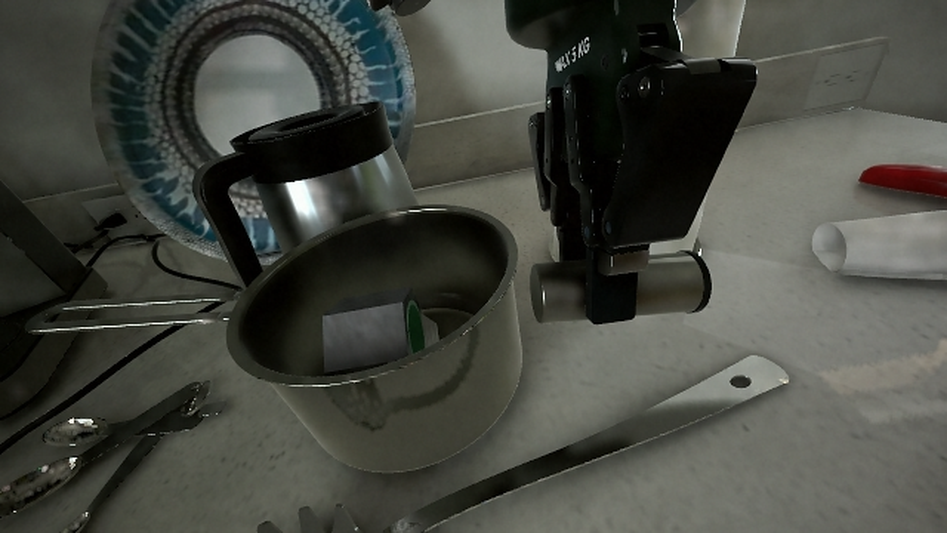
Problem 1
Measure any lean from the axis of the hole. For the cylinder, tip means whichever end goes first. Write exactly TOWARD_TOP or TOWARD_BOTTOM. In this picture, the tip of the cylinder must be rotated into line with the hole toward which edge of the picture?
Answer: TOWARD_BOTTOM
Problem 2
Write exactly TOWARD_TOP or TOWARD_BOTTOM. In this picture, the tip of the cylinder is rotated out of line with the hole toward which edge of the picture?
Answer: TOWARD_TOP
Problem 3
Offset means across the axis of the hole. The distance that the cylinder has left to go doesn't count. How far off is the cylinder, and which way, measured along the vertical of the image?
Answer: 10.6 mm toward the top
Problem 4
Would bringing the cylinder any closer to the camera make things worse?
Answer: Yes
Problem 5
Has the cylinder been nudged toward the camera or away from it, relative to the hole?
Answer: Toward it
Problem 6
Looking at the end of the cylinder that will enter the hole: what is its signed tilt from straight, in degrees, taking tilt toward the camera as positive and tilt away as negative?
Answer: 4°
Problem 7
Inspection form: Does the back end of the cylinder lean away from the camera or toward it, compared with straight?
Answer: The back end leans 4° away from the camera.
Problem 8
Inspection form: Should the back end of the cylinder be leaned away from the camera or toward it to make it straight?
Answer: The back end should be leaned 4° toward the camera.
